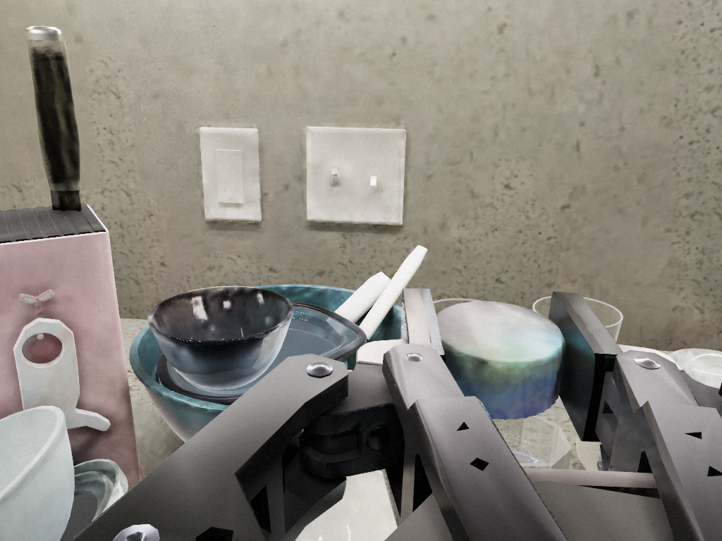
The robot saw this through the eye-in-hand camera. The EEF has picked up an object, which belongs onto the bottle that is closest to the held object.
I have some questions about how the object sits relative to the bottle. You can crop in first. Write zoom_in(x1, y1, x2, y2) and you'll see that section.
zoom_in(360, 280, 620, 540)
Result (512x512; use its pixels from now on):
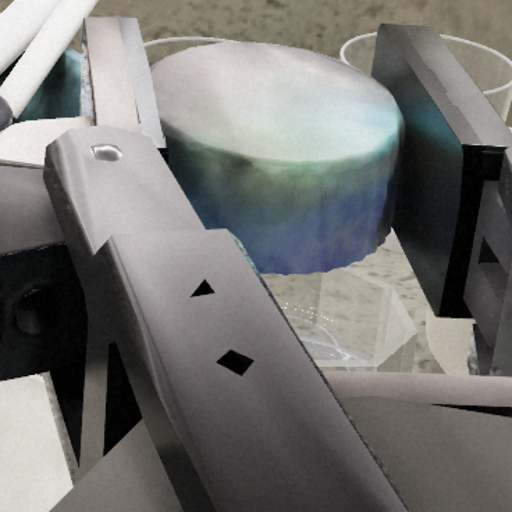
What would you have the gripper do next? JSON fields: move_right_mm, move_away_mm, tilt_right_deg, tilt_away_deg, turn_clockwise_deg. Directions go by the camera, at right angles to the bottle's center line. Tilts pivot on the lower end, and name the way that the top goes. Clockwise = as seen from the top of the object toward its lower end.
{"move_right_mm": 8.1, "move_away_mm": 5.5, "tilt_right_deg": -1, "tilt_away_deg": 4, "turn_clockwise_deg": 0}
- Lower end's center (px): (258, 198)
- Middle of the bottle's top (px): (309, 307)
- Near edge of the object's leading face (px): (246, 274)
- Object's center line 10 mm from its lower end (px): (266, 132)
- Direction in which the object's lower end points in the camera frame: [-0.03, 0.92, 0.40]
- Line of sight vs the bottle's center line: 57 deg
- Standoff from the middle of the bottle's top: 19 mm
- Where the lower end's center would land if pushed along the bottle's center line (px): (246, 319)
